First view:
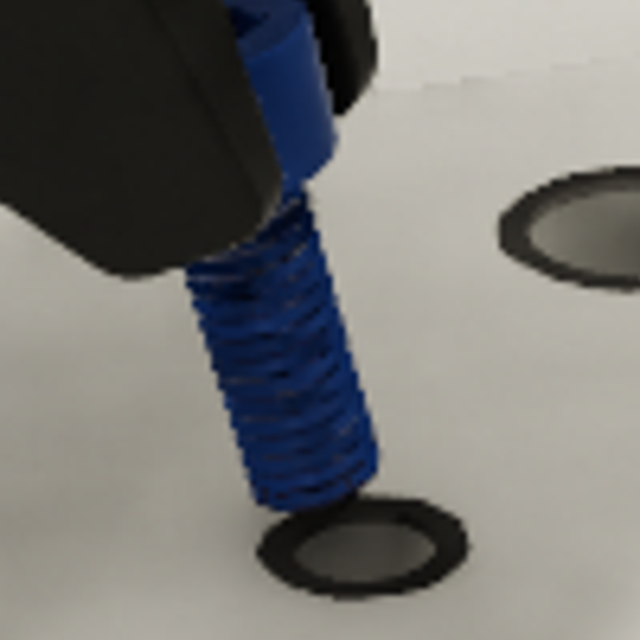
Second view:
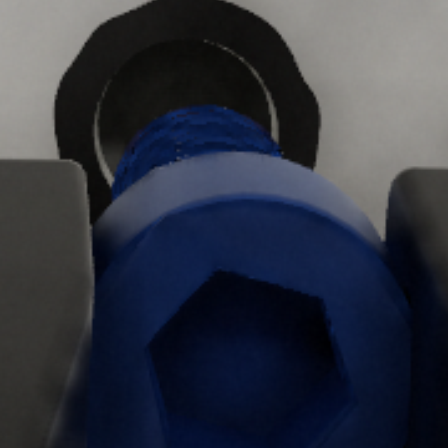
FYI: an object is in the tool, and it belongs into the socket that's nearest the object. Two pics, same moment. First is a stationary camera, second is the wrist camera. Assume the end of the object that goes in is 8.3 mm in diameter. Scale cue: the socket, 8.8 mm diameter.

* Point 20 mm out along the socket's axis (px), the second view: (188, 145)
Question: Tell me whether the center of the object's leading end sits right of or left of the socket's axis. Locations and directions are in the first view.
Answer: Left
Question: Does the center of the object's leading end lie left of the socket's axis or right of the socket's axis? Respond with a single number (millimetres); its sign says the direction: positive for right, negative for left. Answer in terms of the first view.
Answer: -2.6
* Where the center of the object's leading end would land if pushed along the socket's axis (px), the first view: (322, 545)
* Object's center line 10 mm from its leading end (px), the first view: (277, 334)
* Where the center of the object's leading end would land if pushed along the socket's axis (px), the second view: (199, 186)
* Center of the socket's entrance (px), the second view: (185, 131)
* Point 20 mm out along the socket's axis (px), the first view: (348, 244)
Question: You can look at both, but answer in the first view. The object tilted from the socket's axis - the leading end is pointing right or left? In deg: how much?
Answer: 11 degrees right
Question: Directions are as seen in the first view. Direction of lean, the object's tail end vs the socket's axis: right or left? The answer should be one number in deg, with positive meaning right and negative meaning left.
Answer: -11
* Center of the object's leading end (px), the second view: (200, 190)
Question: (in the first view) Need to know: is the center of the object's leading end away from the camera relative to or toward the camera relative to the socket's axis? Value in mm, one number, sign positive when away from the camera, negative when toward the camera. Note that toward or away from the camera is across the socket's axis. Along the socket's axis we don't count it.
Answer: +0.2
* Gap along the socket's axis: 4.6 mm
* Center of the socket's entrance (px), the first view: (364, 545)
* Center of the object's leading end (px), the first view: (318, 480)
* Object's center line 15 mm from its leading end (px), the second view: (225, 274)
